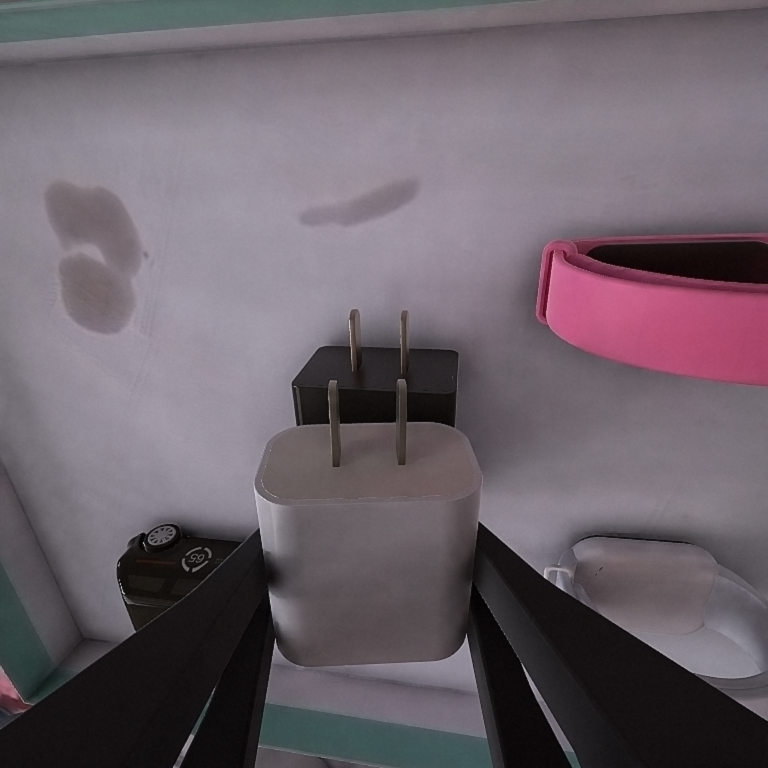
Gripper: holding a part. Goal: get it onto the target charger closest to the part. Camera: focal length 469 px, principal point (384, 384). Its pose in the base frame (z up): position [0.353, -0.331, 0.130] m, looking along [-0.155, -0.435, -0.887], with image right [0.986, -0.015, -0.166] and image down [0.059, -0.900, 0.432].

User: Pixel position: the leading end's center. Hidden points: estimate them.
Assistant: (368, 497)
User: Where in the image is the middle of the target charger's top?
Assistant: (373, 479)
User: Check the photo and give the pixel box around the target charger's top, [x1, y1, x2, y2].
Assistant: [291, 385, 454, 561]
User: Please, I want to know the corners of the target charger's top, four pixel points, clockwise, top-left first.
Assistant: (291, 385), (454, 395), (445, 561), (309, 545)
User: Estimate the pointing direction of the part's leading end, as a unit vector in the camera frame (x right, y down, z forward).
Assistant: [-0.05, -0.42, 0.91]
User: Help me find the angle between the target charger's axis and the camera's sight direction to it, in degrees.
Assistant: 39°
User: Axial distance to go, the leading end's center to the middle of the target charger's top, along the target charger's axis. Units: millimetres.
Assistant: 7.6 mm
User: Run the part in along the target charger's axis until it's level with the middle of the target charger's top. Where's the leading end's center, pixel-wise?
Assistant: (374, 478)
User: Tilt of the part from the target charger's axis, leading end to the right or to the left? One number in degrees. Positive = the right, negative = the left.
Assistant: -12
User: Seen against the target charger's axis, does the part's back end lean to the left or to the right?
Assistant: right
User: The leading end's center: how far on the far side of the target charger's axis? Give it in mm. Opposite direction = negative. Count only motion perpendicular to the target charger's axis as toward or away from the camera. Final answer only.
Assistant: -0.3
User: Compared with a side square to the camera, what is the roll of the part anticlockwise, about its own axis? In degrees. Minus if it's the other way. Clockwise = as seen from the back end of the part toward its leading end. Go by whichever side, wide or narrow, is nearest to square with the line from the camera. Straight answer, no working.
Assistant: -1
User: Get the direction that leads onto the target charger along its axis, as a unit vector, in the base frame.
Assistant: [0.00, 0.00, -1.00]
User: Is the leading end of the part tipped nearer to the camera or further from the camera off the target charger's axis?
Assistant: further
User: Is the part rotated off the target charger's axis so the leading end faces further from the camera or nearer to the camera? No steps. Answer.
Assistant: further
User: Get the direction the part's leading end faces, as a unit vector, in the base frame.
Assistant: [-0.21, -0.02, -0.98]
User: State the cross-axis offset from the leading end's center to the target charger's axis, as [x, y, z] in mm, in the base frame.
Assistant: [-0.3, -0.2, 0.0]
